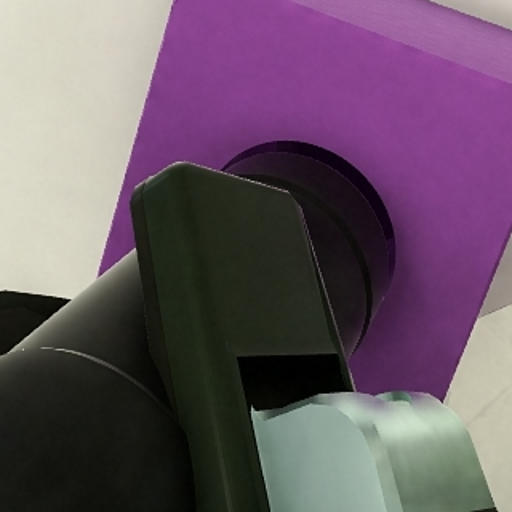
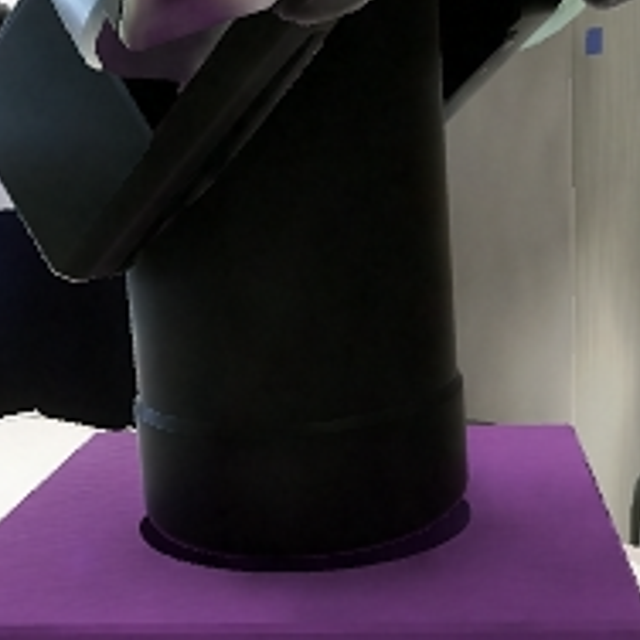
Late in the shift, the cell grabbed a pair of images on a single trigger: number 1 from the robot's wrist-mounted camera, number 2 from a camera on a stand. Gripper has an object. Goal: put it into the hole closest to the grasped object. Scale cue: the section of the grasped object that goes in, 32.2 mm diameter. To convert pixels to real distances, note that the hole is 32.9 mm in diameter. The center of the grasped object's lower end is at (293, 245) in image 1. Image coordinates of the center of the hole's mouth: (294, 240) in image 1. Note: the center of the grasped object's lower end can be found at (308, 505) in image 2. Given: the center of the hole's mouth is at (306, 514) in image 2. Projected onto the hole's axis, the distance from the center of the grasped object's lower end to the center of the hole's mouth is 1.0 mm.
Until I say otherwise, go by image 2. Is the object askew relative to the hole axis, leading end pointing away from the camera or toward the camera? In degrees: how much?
away, 3 degrees

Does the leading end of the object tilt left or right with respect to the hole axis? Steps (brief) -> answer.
Leading end at (308, 505)
30 mm back along its center line: (284, 203)
If it were straight, that would be at (296, 201)
The difference has a component of 11.3 px left
At about 10.52 px/mm, that's 11.3 / 10.52 = 1.1 mm
Its rear end leans asin(1.1 / 30) = 2° that way, so its leading end points right
Answer: right
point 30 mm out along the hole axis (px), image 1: (221, 336)
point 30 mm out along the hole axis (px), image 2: (294, 212)
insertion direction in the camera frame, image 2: [0.04, 0.99, 0.14]
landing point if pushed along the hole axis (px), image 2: (309, 515)
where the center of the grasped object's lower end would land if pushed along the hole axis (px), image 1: (295, 242)
